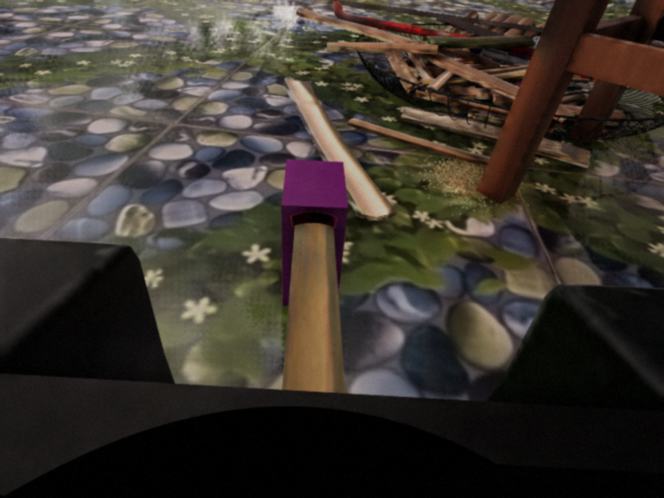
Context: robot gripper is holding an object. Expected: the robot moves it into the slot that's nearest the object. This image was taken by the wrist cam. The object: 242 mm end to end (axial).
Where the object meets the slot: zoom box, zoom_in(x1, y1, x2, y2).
zoom_in(230, 140, 410, 320)
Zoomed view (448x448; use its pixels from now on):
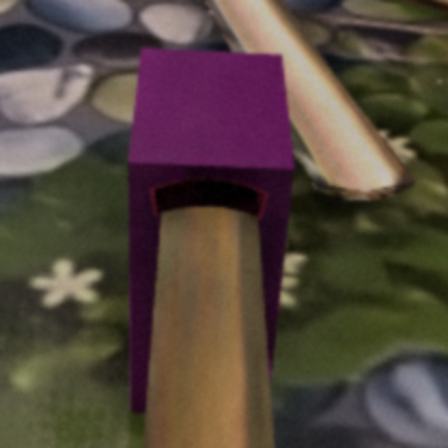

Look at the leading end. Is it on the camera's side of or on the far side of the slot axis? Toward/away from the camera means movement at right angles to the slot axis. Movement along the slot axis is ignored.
Far side

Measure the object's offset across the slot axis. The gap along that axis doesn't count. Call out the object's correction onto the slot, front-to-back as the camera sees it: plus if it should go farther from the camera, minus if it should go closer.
-2.8 mm

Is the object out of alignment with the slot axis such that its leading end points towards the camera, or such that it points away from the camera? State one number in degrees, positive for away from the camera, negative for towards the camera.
+5

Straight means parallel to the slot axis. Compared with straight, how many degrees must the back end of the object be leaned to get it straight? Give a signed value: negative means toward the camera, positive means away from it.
+5°

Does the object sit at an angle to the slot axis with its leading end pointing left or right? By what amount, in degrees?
0°

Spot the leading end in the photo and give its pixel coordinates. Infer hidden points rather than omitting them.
(209, 219)

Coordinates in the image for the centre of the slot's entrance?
(209, 197)

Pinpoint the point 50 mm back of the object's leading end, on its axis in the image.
(209, 355)

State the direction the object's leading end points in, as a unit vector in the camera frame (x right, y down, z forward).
[-0.03, -0.56, 0.83]

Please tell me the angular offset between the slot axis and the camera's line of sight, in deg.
35°

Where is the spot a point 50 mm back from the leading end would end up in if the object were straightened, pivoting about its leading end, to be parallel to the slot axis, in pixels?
(208, 372)

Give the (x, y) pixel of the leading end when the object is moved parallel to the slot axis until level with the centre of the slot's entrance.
(209, 207)
